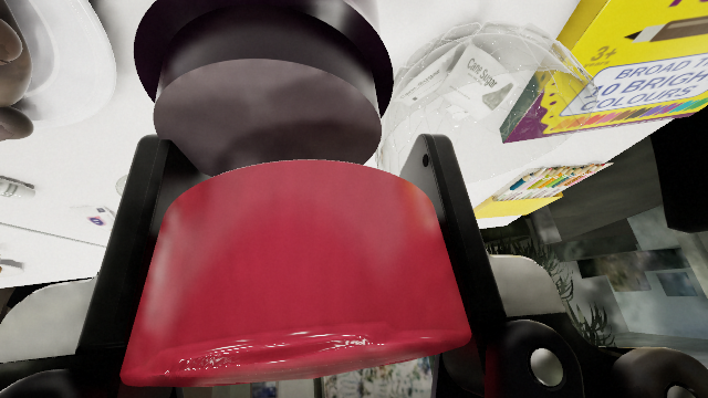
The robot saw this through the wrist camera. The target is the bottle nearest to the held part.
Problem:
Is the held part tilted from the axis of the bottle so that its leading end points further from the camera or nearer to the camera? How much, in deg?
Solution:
further, 11 degrees

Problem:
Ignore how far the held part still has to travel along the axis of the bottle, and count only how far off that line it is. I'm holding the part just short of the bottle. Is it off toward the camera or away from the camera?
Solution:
It's off away from the camera.

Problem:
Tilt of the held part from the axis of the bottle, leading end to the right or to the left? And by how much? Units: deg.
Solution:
right, 2 degrees

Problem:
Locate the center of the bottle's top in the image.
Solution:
[278, 145]

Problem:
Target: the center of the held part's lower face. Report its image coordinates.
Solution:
[309, 241]

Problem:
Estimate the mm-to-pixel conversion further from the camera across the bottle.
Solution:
2.7

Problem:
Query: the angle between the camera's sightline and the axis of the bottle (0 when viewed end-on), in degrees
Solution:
57 degrees

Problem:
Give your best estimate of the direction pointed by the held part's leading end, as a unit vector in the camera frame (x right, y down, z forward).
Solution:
[-0.11, -0.83, 0.54]

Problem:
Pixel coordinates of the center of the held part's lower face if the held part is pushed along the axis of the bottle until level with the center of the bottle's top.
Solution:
[305, 158]

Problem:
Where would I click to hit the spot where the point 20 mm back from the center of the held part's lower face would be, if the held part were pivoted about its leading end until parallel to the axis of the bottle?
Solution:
[315, 354]

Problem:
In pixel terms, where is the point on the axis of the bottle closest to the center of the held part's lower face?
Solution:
[279, 236]

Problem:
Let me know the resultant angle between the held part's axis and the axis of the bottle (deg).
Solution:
11 degrees
